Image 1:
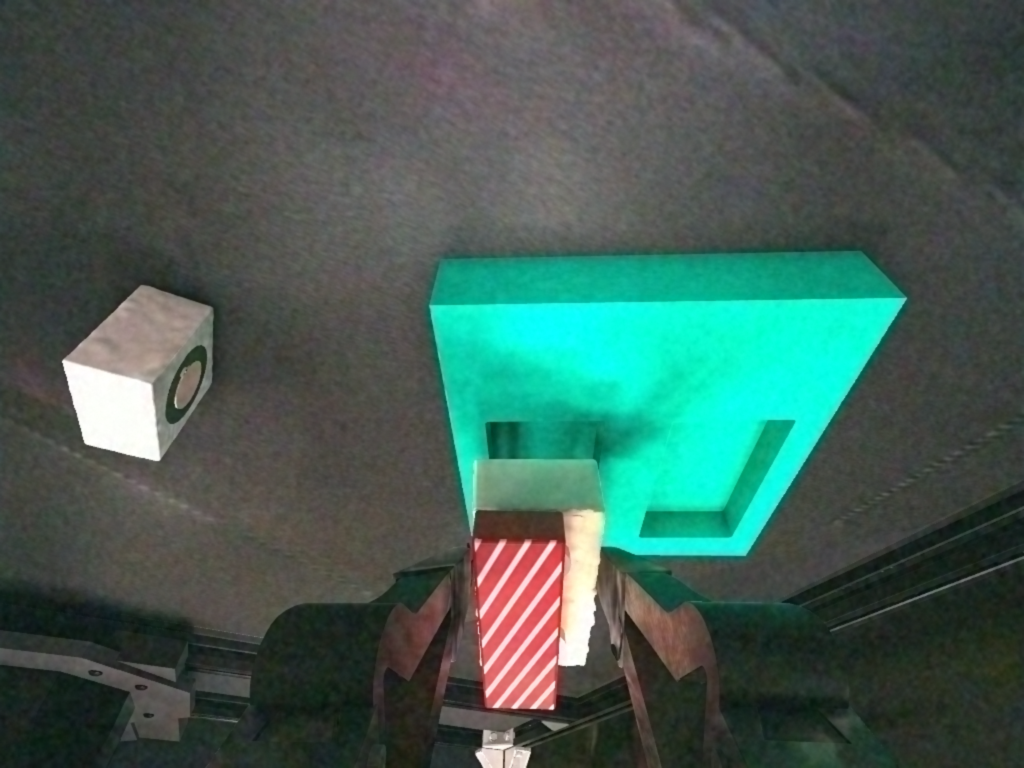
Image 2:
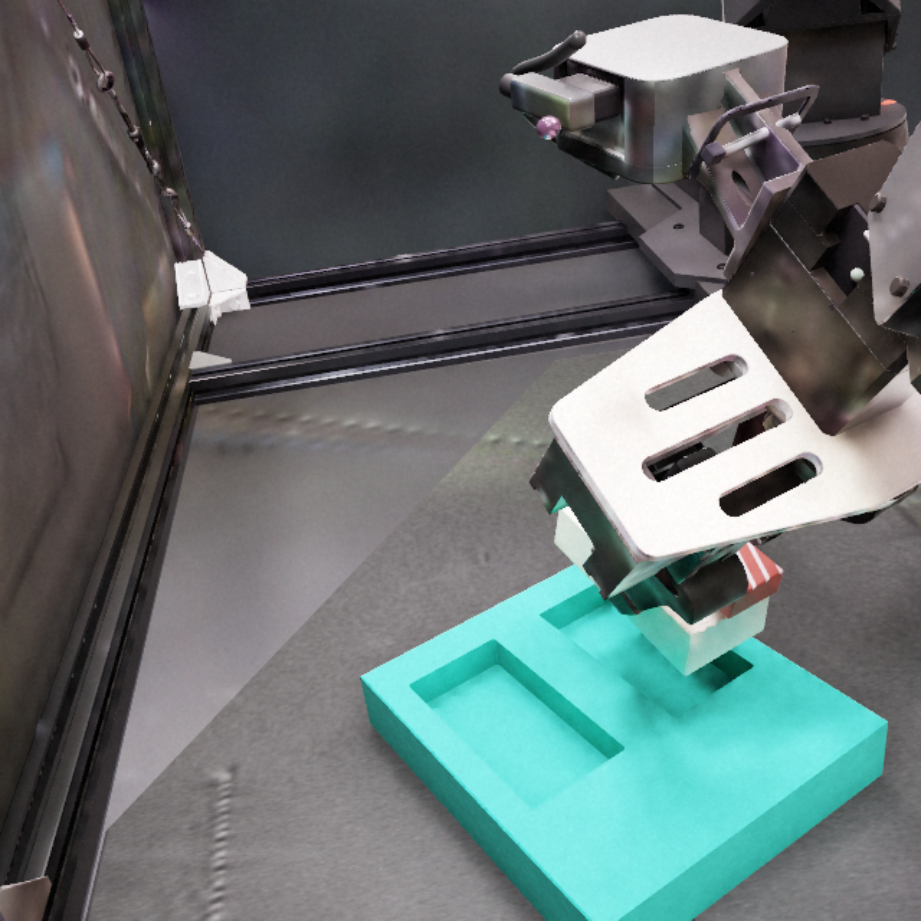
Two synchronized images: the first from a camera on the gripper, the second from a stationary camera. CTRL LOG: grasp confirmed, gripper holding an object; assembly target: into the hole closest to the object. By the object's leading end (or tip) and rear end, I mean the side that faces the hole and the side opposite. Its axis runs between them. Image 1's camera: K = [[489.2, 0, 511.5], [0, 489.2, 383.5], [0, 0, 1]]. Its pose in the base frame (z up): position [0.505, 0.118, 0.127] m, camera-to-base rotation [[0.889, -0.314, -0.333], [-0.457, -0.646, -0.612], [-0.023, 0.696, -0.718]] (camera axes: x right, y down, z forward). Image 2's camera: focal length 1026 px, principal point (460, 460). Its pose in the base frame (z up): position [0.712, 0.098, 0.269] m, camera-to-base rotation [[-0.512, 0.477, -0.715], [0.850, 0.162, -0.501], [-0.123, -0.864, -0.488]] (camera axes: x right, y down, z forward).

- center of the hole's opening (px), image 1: (543, 487)
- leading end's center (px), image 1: (533, 540)
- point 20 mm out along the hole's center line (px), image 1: (545, 537)
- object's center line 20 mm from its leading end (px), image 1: (533, 594)
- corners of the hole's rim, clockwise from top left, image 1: (484, 421), (605, 420), (588, 537), (497, 537)
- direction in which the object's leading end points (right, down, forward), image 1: [0.03, -0.51, 0.86]
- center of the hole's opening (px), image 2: (641, 638)
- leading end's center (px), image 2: (653, 587)
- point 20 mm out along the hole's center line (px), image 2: (639, 594)
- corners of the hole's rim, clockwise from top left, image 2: (538, 614), (613, 573), (755, 666), (674, 718)
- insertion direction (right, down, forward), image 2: [0.12, 0.86, 0.49]
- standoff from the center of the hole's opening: 23 mm
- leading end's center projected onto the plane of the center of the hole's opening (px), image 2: (655, 638)
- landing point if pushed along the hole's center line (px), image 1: (532, 482)
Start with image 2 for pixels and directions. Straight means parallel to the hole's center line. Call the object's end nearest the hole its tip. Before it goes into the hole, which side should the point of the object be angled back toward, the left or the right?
It should be angled back toward the right.
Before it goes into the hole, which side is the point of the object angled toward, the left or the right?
It's angled toward the left.
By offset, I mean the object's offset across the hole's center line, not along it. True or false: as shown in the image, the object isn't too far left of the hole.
True
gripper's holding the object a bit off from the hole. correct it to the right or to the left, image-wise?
to the left
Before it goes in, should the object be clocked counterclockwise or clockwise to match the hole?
counterclockwise
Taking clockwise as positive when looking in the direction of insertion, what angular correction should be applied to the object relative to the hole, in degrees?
-2°
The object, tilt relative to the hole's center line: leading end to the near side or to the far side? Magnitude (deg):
10 degrees to the far side
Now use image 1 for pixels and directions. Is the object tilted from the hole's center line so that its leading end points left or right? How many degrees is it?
0 degrees
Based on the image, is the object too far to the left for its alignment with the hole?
Yes
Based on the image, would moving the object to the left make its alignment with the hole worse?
Yes
